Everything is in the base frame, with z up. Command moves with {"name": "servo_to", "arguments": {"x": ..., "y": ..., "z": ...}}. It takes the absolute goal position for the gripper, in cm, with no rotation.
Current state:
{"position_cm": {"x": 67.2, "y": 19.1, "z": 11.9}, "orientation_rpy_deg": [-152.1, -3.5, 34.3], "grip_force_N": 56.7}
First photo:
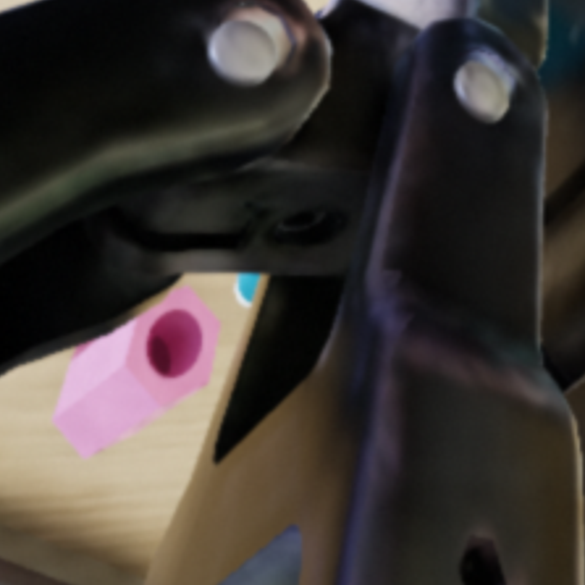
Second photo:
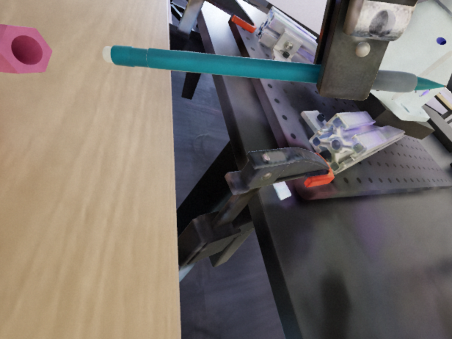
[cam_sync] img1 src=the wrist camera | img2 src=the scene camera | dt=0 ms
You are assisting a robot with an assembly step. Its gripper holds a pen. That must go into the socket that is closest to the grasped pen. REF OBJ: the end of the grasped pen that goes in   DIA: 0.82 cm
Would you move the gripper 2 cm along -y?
{"name": "servo_to", "arguments": {"x": 67.2, "y": 17.1, "z": 11.9}}
